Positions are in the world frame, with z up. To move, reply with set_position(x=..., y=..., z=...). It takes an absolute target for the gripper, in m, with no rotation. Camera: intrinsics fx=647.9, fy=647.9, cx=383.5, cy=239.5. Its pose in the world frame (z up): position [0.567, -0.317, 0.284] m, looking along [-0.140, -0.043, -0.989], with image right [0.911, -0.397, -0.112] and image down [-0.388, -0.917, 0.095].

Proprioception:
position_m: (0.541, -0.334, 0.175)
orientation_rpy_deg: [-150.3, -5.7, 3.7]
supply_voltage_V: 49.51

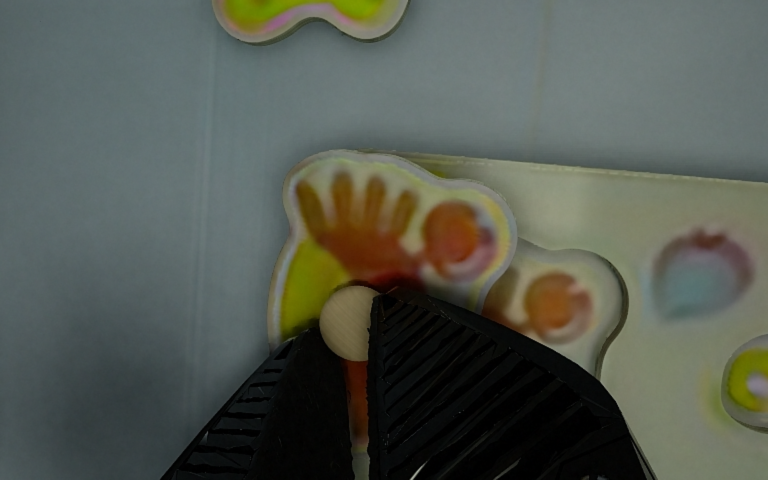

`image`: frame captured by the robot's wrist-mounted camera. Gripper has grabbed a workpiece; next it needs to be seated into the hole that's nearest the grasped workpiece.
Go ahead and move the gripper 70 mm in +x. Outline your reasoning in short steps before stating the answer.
Now at (0.541, -0.334, 0.175)
Move by (0.070, 0.000, 0.000)
x: 0.541 + 0.070 = 0.611
y: -0.334 + 0.000 = -0.334
z: 0.175 + 0.000 = 0.175
=> set_position(x=0.611, y=-0.334, z=0.175)
